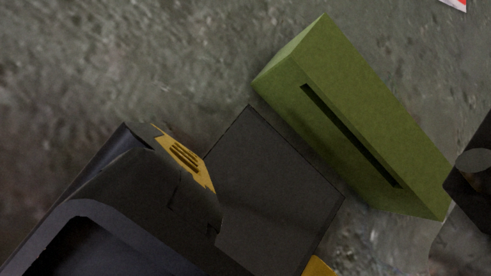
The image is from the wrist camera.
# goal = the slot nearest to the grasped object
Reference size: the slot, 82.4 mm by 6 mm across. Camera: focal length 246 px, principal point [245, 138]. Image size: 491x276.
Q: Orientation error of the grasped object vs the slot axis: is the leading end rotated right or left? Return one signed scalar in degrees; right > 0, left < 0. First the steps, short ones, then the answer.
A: Leading end at [298, 153]
50 mm back along its center line: [245, 229]
If it were straight, that would be at [245, 229]
The difference has a component of 0.4 px left
At about 2.03 px/mm, that's 0.4 / 2.03 = 0.2 mm
Its tail end leans asin(0.2 / 50) = 0° that way
Final answer: 0

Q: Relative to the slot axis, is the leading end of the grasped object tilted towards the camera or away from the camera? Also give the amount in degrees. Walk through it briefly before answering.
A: If it were straight, the grasped object would be seen about 67° from end-on
It's seen about 69° from end-on
Its tail end leans 69 - 67 = 2° away from the camera, so its leading end points towards the camera
Final answer: towards, 2°

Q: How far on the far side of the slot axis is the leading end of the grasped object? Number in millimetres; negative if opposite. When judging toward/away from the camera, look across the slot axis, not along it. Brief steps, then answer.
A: Leading end at [298, 153], slot at [354, 140]
Gap along the axis ≈ 19.3 mm
Pushed straight in, it lands at [315, 128]
Its miss has a component of 9.4 px away from the camera
Scale that way ≈ 0.93 px/mm
Offset = 9.4 / 0.93 = 10.1 mm
Final answer: 10.1
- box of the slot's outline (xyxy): [299, 83, 403, 188]
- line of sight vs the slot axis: 58°
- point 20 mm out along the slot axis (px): [336, 169]
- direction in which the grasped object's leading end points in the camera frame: [0.59, -0.75, 0.30]
